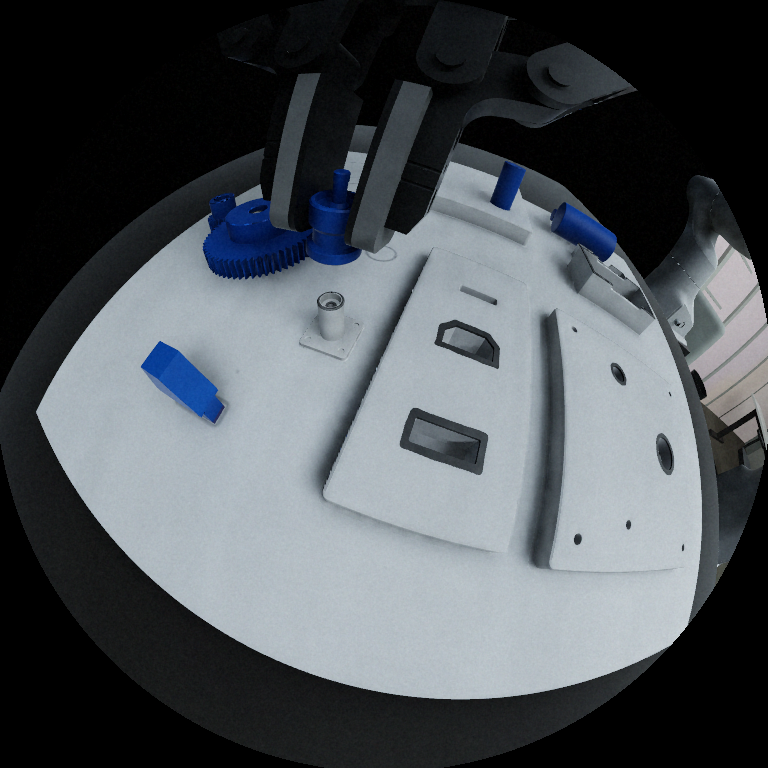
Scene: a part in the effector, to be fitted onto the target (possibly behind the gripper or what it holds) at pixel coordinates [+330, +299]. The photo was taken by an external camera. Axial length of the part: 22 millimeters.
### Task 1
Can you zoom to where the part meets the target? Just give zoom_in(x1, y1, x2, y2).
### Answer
zoom_in(260, 130, 470, 340)
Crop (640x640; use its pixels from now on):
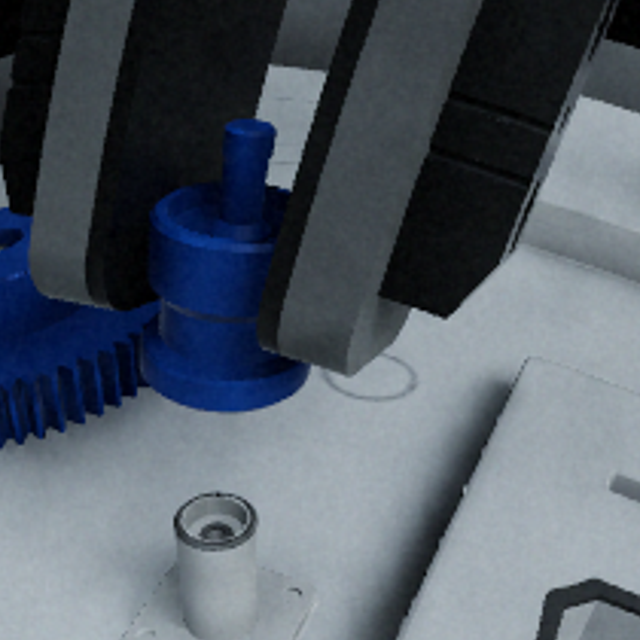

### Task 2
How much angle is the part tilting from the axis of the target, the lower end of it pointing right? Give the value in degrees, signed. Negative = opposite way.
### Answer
-4

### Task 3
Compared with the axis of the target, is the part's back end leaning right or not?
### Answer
Yes

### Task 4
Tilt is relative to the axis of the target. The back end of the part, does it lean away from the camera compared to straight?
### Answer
No

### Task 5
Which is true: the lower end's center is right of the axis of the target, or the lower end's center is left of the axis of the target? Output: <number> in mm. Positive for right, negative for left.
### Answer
1.1

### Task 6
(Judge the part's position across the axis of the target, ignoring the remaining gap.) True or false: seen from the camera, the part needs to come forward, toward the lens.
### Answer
True

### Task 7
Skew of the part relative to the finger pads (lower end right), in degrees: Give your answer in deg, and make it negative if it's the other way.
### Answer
0

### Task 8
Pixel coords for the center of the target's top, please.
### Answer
[215, 517]

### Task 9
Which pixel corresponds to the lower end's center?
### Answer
[224, 365]

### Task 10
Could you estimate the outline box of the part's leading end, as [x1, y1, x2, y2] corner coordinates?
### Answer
[139, 322, 308, 416]

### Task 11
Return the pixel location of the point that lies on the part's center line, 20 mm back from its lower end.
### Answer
[247, 151]

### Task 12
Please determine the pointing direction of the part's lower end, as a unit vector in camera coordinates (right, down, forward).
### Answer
[-0.19, 0.46, 0.87]

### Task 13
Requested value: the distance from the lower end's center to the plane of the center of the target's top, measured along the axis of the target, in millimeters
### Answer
17.0 mm

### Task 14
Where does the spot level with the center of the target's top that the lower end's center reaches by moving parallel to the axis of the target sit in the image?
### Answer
[226, 508]
